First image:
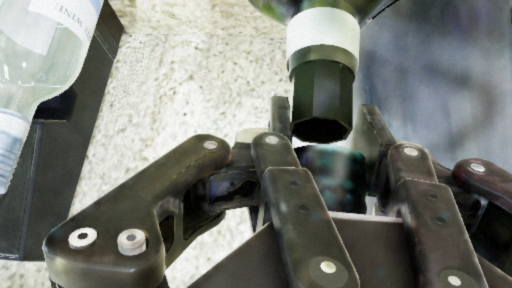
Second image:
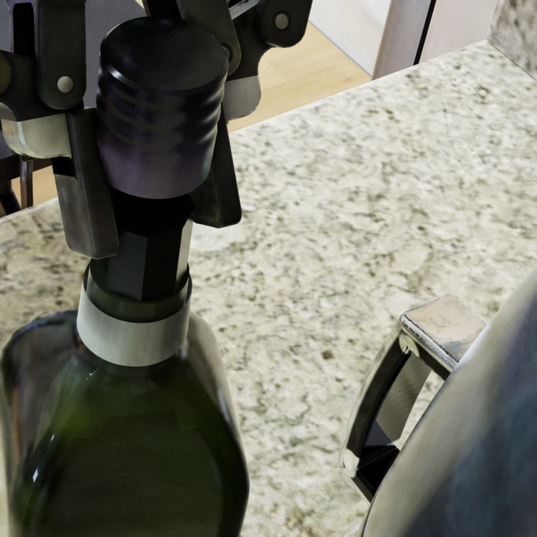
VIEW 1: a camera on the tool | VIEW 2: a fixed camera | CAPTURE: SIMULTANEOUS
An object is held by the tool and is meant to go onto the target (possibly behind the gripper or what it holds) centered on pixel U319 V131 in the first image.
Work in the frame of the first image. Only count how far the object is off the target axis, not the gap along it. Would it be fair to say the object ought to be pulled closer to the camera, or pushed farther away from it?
pushed
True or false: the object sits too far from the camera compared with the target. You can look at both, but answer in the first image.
False
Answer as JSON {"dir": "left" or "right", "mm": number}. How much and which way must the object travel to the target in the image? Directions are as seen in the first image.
{"dir": "left", "mm": 1.8}
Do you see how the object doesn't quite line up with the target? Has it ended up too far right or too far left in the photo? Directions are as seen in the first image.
It's ended up too far right.
